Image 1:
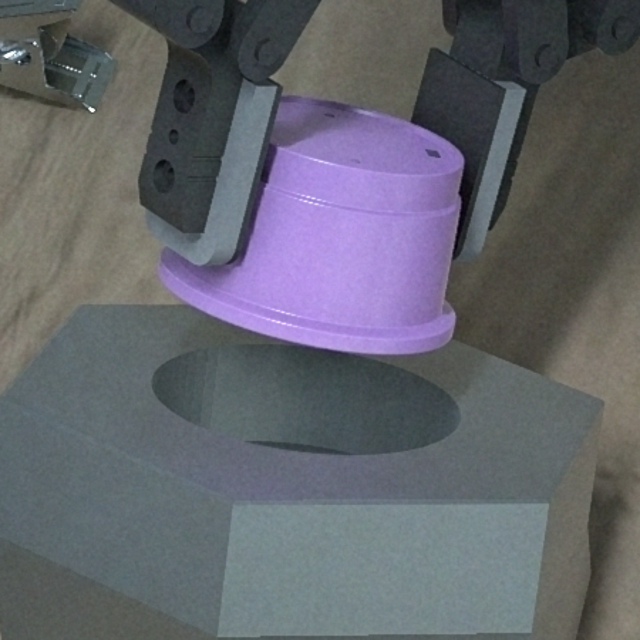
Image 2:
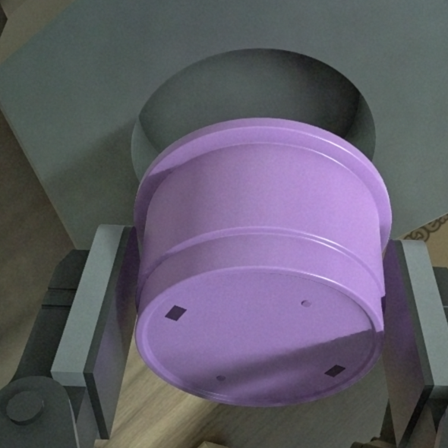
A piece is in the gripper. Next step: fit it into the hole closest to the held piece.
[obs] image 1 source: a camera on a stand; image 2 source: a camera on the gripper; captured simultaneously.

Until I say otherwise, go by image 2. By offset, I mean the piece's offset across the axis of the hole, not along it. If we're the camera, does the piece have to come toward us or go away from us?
toward us
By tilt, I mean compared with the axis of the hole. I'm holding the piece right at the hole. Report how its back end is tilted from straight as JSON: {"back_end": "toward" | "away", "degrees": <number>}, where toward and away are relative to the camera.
{"back_end": "toward", "degrees": 3}
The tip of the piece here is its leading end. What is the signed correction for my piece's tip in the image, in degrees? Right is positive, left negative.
-6°
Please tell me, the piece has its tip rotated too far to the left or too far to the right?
Too far to the right.
